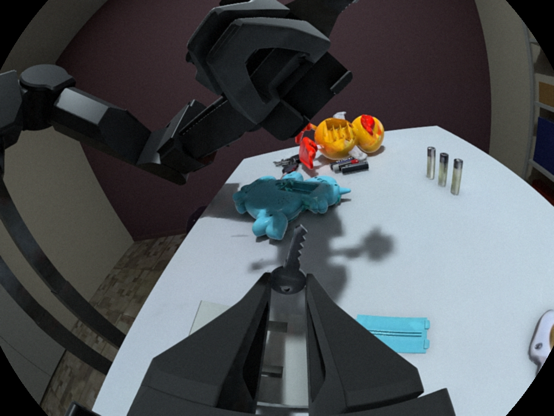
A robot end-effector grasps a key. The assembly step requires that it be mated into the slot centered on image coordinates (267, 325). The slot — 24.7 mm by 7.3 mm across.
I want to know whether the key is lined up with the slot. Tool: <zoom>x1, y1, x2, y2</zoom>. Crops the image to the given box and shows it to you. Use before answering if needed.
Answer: <zoom>170, 190, 350, 370</zoom>
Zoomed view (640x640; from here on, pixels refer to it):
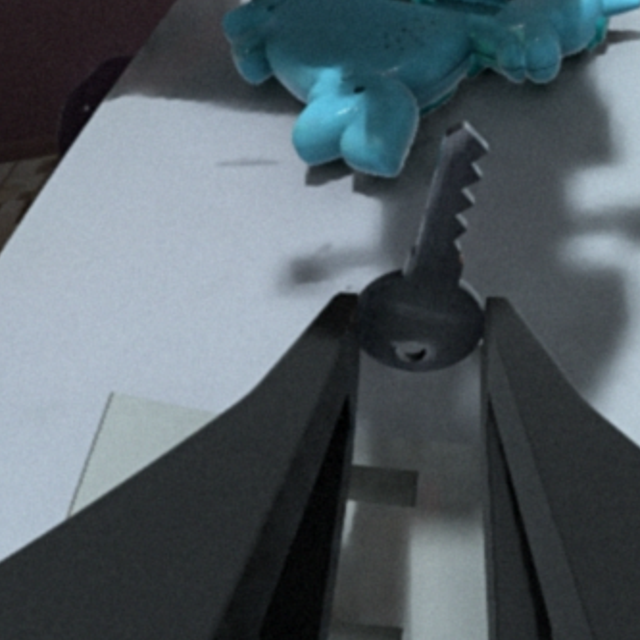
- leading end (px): [406, 366]
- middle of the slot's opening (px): [347, 481]
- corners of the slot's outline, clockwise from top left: [282, 454], [418, 471], [415, 507], [275, 489]
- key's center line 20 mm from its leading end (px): [432, 266]
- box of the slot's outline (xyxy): [275, 454, 418, 507]
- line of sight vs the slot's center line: 23°
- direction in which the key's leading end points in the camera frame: [-0.16, 0.91, 0.37]
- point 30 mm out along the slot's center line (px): [349, 404]
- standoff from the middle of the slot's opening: 29.1 mm
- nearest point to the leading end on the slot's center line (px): [349, 407]
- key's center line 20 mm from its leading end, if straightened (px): [416, 289]
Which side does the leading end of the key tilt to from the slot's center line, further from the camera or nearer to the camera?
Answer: nearer
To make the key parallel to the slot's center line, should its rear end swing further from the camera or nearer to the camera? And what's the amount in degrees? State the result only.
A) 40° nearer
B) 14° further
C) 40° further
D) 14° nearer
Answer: D
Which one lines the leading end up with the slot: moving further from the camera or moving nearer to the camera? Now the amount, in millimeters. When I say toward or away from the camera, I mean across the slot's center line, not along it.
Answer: 8.0 mm nearer
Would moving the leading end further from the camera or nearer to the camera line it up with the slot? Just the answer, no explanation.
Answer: nearer
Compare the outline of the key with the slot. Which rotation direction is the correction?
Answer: Clockwise
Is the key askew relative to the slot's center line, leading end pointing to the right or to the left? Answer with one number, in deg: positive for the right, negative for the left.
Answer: -6
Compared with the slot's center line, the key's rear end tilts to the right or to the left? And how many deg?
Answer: 6° right
